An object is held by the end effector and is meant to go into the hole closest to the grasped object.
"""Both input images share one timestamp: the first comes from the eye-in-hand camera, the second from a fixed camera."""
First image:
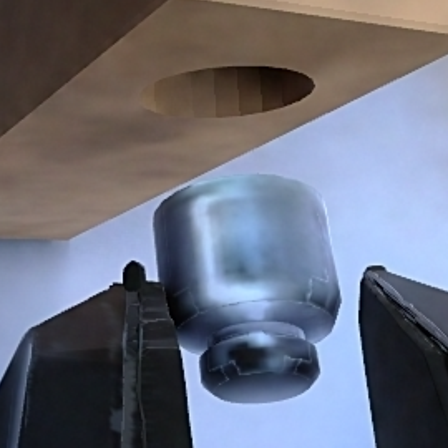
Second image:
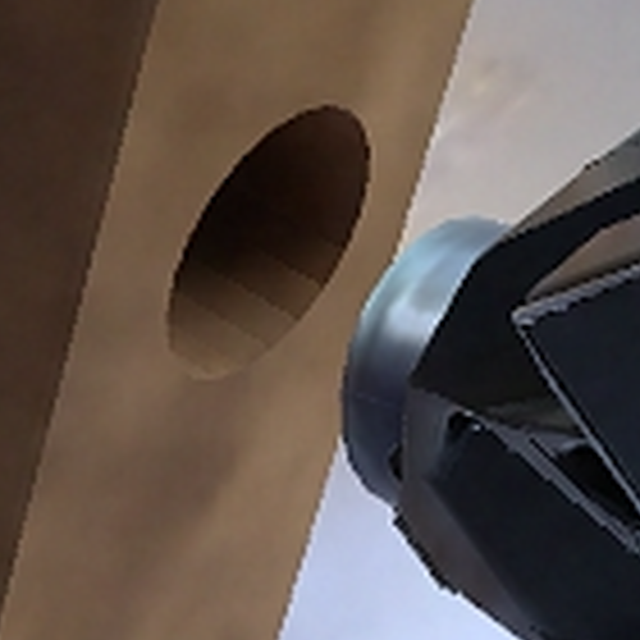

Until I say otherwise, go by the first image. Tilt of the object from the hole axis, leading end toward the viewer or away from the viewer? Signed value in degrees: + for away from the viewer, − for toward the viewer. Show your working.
If it were straight, the object would be seen about 79° from end-on
It's seen about 62° from end-on
Its back end leans 79 - 62 = 17° toward the viewer, so its leading end points away from the viewer
Answer: 17
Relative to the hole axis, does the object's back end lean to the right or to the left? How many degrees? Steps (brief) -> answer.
Leading end at (238, 214)
10 mm back along its center line: (250, 305)
If it were straight, that would be at (246, 313)
The difference has a component of 4.7 px to the right
At about 10.27 px/mm, that's 4.7 / 10.27 = 0.5 mm
Its back end leans asin(0.5 / 10) = 3° that way, so its leading end points to the left
Answer: 3° right
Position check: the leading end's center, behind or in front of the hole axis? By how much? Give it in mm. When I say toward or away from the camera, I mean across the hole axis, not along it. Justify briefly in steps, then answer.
The first image: leading end at (238, 214), hole at (225, 93)
The second image: leading end at (442, 361), hole at (271, 243)
Let g be the gap along the axis, d the offset away from the first image's camera, and s the offset to the right in the first image
s ≈ 0.3 mm
In the first image it looks 12.3 mm out along the axis: 0.95 g + 0.3 d = 12.3
In the second image it looks 0.9 mm across the axis (down is positive): 0.51 d - 0.86 s = 0.9
Solving: g = 12.2 mm, d = 2.3 mm
Answer: 2.3 mm behind
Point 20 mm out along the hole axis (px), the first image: (241, 289)
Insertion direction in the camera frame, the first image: [-0.06, -0.96, 0.27]
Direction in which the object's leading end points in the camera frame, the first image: [-0.07, -0.84, 0.53]
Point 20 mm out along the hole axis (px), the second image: (549, 405)
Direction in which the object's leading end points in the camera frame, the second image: [-0.76, -0.21, 0.62]
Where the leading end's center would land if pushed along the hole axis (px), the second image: (279, 265)
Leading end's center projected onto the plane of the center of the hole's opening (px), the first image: (229, 100)
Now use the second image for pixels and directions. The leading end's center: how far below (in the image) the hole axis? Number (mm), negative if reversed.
0.9
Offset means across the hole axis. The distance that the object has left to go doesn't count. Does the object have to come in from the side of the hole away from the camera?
Yes
